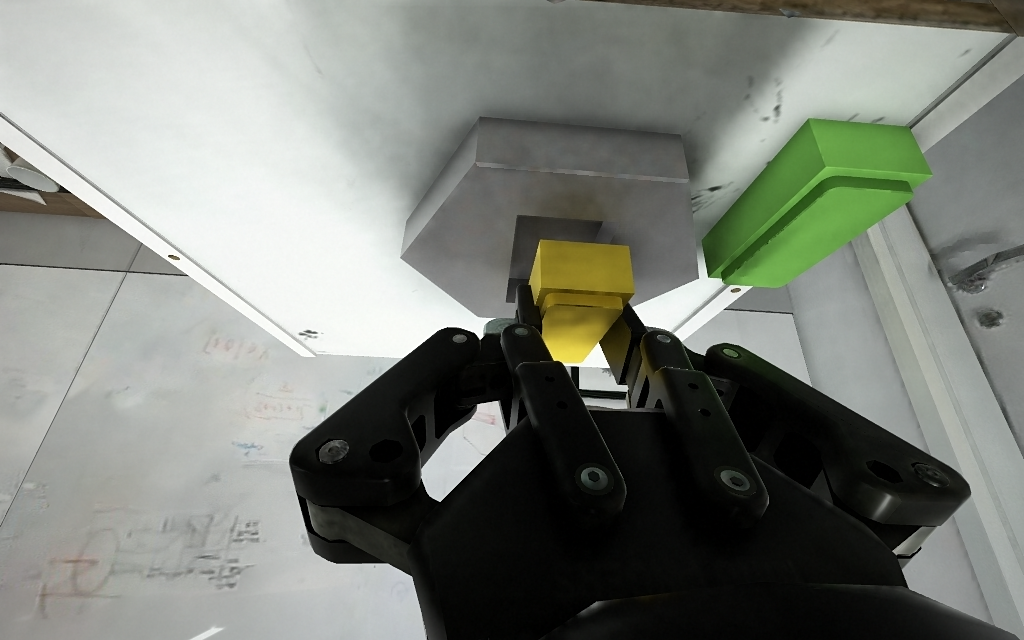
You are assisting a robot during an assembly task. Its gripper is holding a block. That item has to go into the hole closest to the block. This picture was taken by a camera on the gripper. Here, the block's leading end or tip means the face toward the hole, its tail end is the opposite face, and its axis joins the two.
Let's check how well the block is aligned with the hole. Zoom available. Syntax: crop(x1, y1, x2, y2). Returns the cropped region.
crop(470, 160, 700, 390)
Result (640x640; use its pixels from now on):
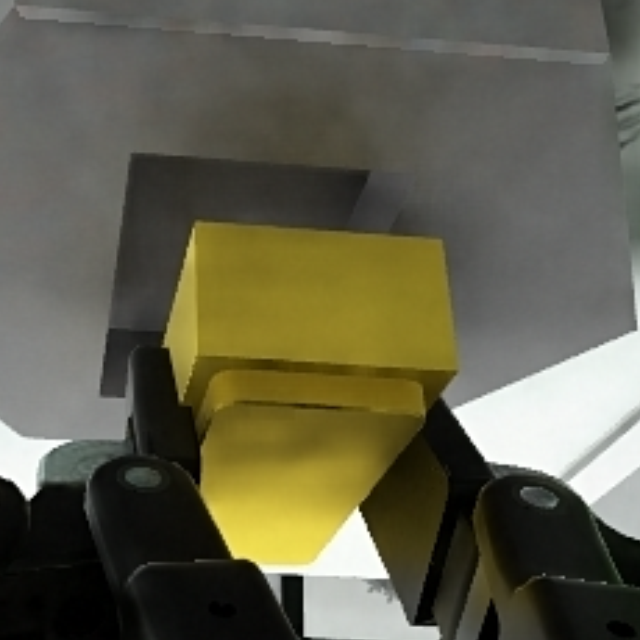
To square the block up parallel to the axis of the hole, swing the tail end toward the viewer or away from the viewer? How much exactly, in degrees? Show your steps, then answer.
If it were straight, the block would be seen about 61° from end-on
It's seen about 61° from end-on
Its tail end leans 61 - 61 = 0°
So: 0°
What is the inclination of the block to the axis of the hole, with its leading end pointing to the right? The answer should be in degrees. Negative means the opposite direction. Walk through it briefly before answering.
Leading end at x=265, y=354
20 mm back along its center line: x=270, y=474
If it were straight, that would be at x=268, y=475
The difference has a component of 2.2 px to the right
At about 6.95 px/mm, that's 2.2 / 6.95 = 0.3 mm
Its tail end leans asin(0.3 / 20) = 1° that way, so its leading end points to the left
So: -1
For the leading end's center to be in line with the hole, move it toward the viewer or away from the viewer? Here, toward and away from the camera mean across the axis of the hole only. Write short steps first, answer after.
Leading end at x=265, y=354, hole at x=229, y=305
Gap along the axis ≈ 7.0 mm
Pushed straight in, it lands at x=264, y=314
Its miss has a component of 10.2 px away from the viewer
Scale that way ≈ 3.35 px/mm
Offset = 10.2 / 3.35 = 3.0 mm
So: Toward
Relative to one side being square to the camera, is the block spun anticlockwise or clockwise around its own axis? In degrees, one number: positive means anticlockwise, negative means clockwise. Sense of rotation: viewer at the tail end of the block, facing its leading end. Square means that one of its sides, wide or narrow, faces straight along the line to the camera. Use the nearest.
-13
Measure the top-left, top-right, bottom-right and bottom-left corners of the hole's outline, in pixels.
x=130, y=152, x=418, y=173, x=296, y=409, x=98, y=396
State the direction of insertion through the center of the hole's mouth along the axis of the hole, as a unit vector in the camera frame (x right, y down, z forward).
[0.03, -0.91, 0.40]
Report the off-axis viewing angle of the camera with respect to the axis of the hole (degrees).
59°
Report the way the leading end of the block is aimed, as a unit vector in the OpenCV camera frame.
[0.02, -0.91, 0.42]
